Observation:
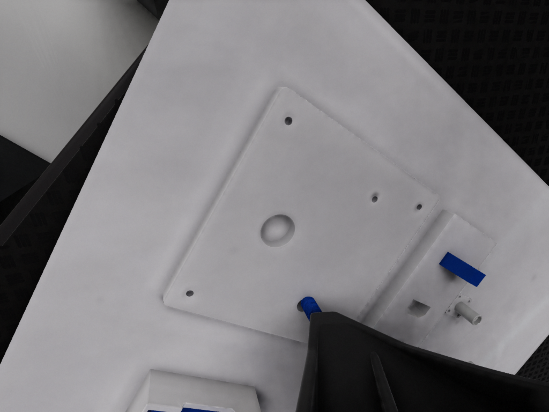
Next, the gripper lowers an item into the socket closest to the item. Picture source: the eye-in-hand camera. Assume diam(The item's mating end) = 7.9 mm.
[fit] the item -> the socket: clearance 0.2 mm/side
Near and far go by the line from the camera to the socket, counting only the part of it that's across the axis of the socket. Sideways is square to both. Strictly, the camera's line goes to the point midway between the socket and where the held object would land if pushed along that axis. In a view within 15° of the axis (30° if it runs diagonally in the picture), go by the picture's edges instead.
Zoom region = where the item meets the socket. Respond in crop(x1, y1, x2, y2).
crop(270, 260, 370, 360)
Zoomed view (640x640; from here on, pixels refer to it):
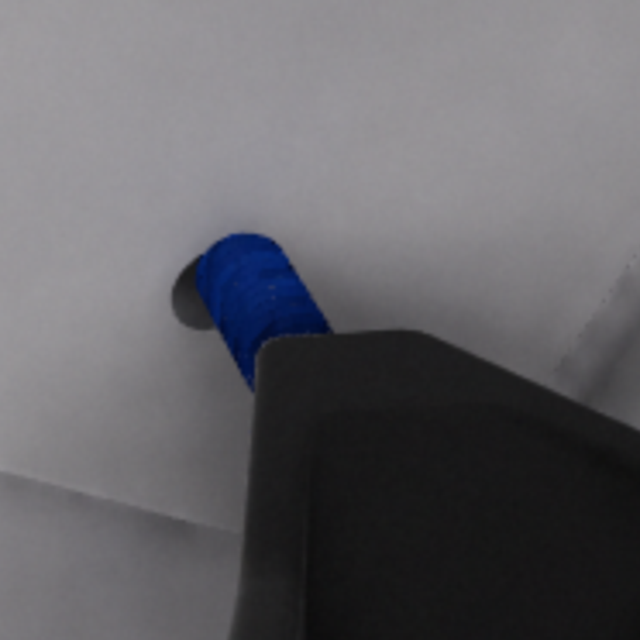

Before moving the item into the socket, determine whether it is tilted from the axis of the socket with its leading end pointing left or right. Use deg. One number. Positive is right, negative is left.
1

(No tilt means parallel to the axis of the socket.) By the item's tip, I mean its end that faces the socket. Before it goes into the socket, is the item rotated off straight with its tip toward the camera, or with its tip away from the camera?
It's rotated with its tip away from the camera.

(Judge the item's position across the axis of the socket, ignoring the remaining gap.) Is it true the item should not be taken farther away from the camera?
No

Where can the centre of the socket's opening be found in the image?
(218, 289)

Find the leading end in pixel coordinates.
(240, 271)

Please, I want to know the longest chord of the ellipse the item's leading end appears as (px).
94

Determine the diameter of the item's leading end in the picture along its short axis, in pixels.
78

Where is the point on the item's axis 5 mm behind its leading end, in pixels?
(260, 305)

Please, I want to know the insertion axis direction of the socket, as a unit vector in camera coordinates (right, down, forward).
[-0.29, -0.35, 0.89]

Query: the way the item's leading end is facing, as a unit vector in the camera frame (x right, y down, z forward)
[-0.22, -0.25, 0.94]

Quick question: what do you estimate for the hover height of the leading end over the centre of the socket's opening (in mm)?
2

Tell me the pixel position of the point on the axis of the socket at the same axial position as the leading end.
(226, 302)

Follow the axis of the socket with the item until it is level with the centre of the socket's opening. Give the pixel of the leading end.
(233, 259)

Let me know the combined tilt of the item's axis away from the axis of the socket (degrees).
8
